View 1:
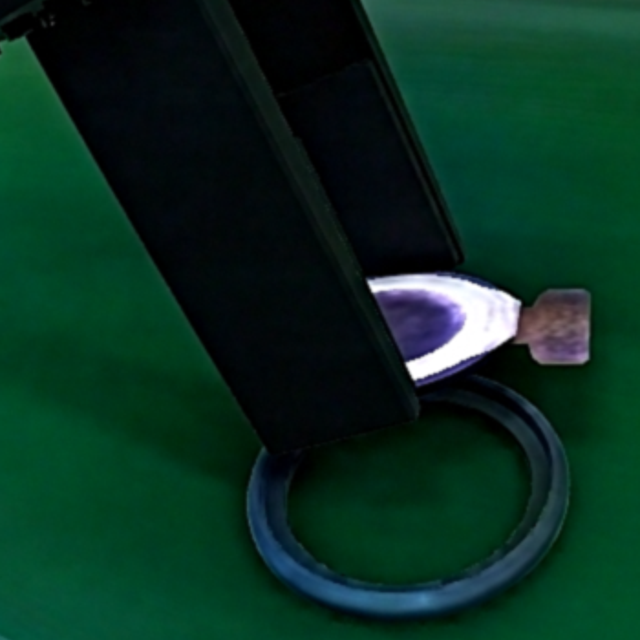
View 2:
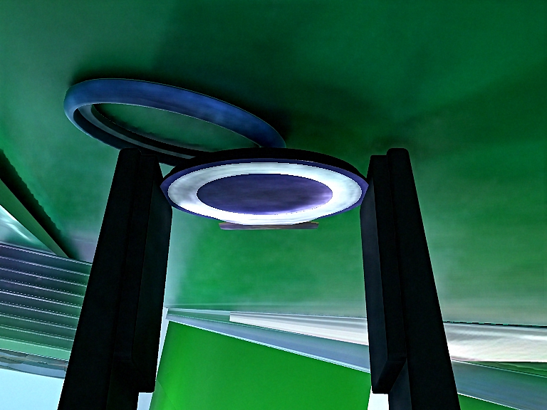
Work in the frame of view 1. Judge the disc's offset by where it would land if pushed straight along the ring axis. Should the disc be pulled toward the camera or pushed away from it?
pulled
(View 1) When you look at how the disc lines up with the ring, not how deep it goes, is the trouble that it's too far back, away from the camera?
Yes
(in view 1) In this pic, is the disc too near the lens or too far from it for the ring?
Too far
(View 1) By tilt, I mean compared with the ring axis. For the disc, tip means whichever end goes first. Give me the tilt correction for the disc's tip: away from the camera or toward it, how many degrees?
Away from the camera, 12°
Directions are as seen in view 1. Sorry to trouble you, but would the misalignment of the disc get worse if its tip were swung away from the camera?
No
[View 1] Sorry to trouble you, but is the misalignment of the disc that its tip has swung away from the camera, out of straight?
No
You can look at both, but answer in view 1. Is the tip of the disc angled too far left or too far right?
Too far right
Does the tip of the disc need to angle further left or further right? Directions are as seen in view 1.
Further left
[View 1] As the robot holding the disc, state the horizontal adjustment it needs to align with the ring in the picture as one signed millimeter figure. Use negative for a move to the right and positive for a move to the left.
+5.6 mm
